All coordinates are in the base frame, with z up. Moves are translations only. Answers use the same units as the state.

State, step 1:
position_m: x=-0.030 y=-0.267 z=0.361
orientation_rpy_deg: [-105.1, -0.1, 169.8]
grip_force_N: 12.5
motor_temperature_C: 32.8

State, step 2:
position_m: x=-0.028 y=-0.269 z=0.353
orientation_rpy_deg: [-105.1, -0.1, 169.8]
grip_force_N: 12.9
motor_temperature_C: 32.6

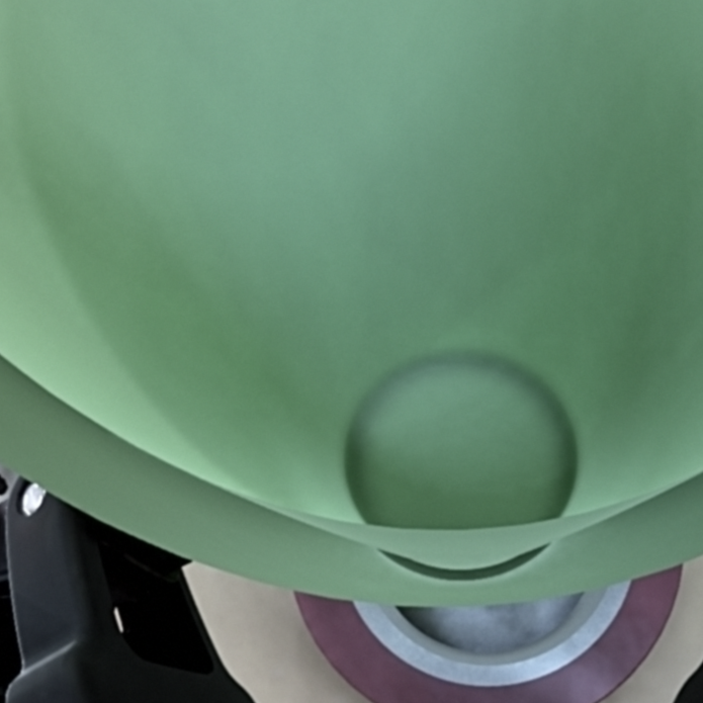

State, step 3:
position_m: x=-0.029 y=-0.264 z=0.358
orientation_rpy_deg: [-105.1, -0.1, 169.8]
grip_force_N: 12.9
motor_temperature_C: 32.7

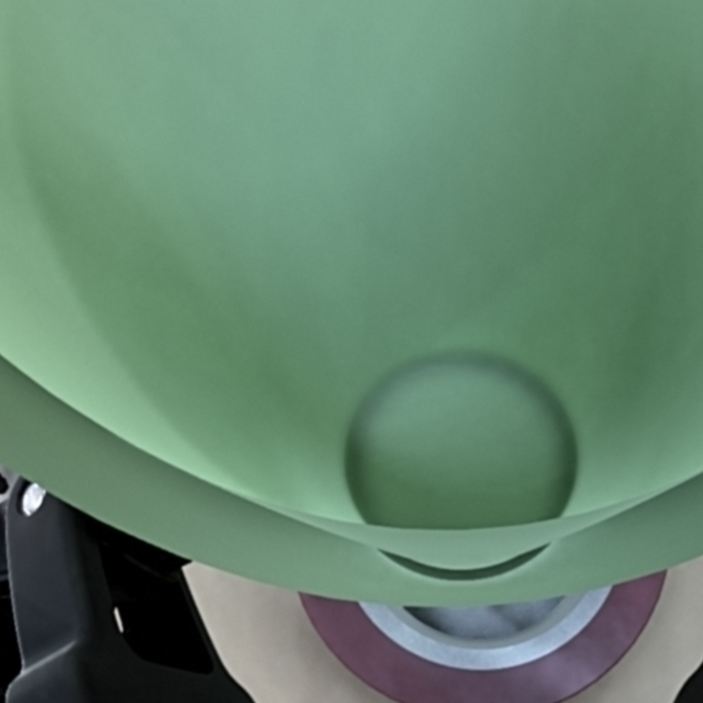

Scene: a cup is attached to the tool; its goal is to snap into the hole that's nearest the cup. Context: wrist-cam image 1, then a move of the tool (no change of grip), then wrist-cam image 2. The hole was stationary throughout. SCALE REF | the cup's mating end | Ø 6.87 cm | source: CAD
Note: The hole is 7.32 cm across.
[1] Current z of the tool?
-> 0.358

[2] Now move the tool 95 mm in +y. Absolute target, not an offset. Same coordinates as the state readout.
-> x=-0.029 y=-0.169 z=0.358
